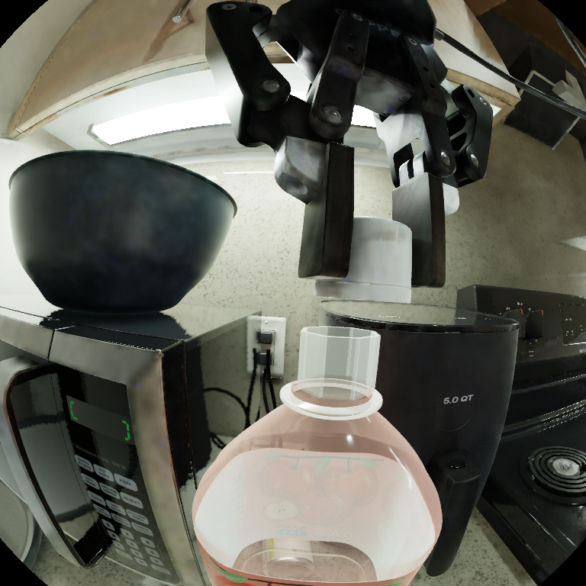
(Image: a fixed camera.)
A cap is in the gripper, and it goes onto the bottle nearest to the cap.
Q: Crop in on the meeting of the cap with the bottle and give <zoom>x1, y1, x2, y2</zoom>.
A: <zoom>240, 170, 430, 360</zoom>
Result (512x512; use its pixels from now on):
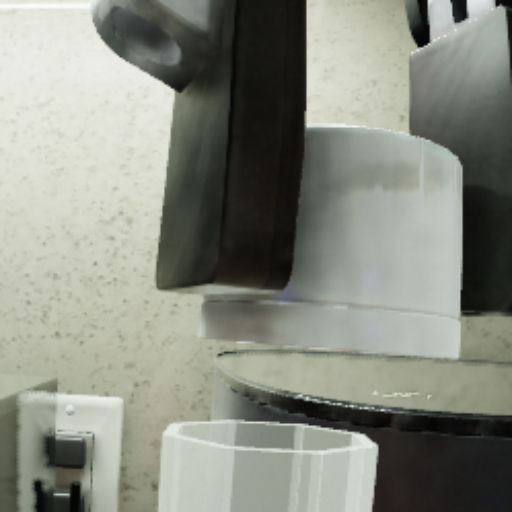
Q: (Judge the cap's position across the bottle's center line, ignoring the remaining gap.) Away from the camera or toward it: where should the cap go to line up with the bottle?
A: Toward it
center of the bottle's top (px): (270, 434)
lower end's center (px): (328, 349)
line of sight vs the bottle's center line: 82°
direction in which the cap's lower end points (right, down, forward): [-0.08, 1.00, 0.01]
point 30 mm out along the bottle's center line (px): (283, 173)
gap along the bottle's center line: 10.0 mm
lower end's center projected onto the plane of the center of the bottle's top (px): (322, 434)
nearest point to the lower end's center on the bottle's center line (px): (275, 347)
